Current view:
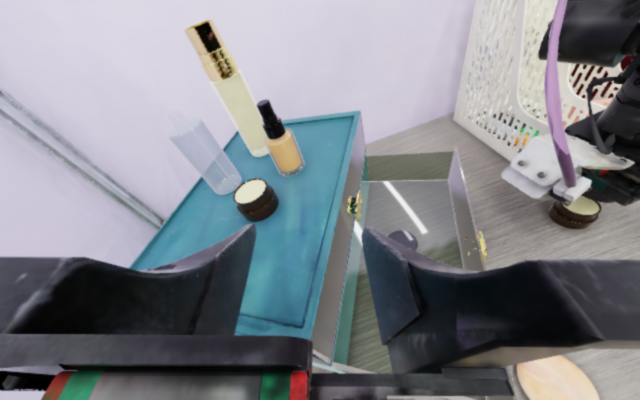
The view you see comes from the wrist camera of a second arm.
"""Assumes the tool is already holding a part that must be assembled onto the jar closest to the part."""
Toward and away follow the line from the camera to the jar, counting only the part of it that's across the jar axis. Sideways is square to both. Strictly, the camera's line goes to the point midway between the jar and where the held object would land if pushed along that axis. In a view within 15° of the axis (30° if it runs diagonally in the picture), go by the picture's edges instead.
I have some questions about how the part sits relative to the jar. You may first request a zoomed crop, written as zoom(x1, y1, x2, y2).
zoom(530, 140, 640, 250)
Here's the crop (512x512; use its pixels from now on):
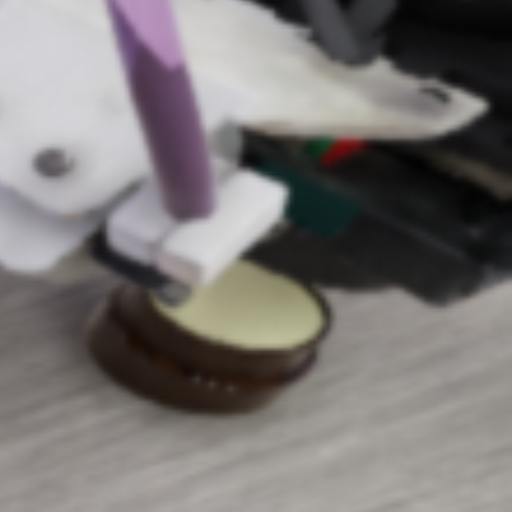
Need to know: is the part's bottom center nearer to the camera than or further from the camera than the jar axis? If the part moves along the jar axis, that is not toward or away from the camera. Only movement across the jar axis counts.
further
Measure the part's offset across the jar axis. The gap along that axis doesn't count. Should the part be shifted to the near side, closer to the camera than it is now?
Yes
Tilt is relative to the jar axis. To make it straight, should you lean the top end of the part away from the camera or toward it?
toward
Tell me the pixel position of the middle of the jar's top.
[233, 298]
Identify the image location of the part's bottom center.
[310, 232]
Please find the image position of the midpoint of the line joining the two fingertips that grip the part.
[314, 225]
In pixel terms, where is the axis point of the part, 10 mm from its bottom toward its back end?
[336, 206]
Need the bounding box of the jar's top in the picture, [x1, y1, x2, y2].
[140, 247, 333, 352]
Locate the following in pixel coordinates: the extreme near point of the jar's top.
[197, 337]
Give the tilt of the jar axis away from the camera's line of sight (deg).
48 deg
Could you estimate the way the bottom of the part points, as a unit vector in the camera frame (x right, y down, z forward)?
[0.17, 0.67, 0.73]
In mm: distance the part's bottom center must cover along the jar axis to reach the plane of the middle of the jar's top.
22.1 mm
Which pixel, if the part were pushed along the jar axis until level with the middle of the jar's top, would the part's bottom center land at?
[263, 283]
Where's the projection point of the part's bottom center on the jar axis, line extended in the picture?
[279, 247]
